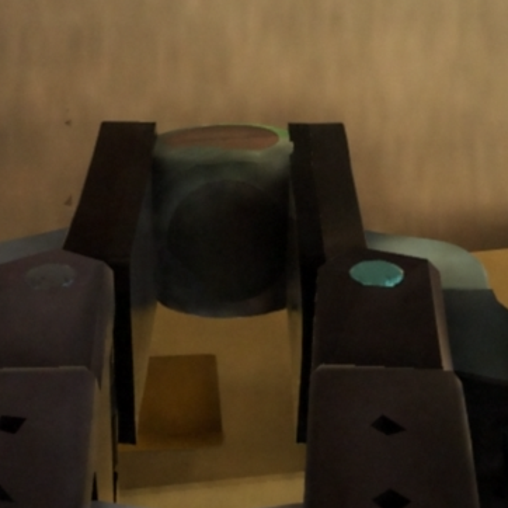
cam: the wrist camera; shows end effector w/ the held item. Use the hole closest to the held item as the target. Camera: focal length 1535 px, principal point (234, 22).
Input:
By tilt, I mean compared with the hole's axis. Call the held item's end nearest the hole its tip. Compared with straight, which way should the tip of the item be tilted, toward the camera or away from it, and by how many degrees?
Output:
Away from the camera, 5°

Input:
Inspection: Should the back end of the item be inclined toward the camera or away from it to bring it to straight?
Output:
The back end should be inclined 5° toward the camera.

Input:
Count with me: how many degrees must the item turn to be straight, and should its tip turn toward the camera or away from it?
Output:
5 degrees, away from the camera.

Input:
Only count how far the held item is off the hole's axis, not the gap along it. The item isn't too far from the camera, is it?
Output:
No, it isn't.

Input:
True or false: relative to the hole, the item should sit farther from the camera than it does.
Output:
True

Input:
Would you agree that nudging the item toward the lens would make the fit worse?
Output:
Yes

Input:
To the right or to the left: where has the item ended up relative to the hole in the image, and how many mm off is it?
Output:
To the right, 13.5 mm

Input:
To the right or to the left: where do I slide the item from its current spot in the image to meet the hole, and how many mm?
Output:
To the left, 13.5 mm

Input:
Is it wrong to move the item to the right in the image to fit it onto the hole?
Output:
Yes
